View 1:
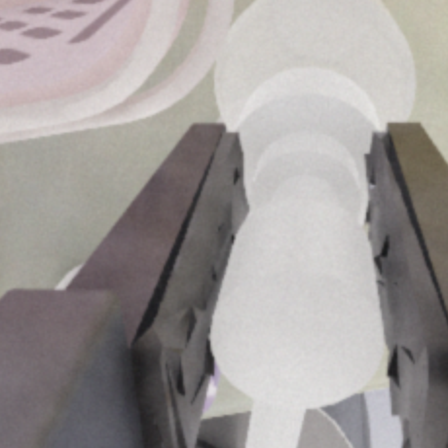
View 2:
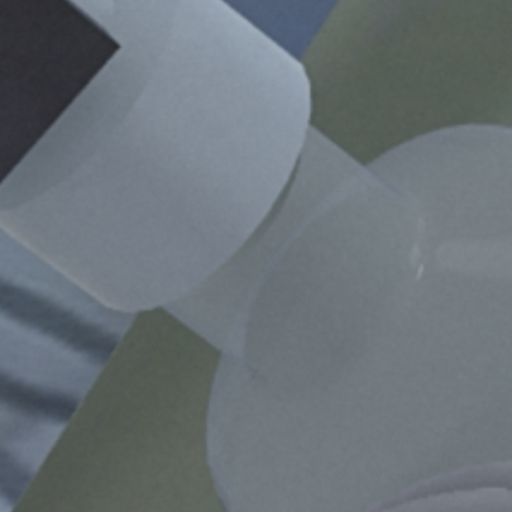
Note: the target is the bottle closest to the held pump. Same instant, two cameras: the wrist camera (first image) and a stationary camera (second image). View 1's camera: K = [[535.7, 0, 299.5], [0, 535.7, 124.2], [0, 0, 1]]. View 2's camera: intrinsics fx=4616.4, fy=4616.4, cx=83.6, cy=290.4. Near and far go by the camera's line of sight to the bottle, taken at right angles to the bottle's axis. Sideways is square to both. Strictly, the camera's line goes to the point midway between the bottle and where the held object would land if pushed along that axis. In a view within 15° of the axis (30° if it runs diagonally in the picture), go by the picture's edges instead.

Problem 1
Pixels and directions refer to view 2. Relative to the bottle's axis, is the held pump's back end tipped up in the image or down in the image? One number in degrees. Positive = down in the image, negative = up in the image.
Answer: -2
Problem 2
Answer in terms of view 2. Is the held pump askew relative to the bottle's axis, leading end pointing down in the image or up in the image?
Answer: down
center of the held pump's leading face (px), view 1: (309, 134)
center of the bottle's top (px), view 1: (312, 104)
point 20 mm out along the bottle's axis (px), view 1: (307, 141)
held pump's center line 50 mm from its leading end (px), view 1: (291, 354)
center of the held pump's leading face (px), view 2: (200, 183)
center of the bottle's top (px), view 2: (328, 287)
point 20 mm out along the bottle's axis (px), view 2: (158, 157)
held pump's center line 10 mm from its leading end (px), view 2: (116, 112)
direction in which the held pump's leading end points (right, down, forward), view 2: [0.68, 0.55, 0.48]
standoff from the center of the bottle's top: 15.5 mm
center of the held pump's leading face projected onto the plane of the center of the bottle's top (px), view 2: (331, 283)
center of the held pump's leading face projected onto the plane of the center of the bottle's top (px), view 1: (312, 106)
